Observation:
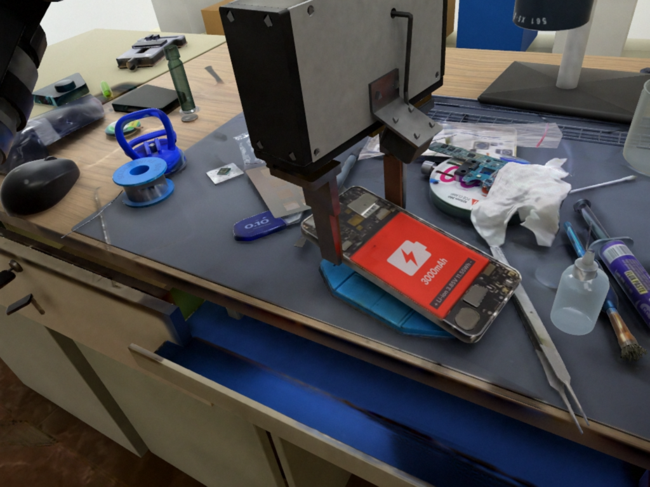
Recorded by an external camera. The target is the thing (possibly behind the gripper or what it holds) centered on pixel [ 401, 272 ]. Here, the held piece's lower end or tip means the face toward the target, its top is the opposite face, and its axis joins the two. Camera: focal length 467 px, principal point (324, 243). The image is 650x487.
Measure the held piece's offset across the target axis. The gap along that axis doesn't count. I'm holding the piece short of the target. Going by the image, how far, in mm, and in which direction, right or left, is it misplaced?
2.2 mm, right
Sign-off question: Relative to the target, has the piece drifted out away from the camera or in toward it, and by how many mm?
In toward the camera, 3.9 mm
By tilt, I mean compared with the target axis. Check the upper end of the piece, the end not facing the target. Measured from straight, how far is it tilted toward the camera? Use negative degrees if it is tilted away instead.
6.7°
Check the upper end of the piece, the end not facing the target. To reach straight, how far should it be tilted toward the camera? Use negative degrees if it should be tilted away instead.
-6.7°
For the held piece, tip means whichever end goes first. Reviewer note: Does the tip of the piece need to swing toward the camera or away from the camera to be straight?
The tip needs to swing 6.7° toward the camera.
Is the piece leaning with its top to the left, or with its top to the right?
Top to the right
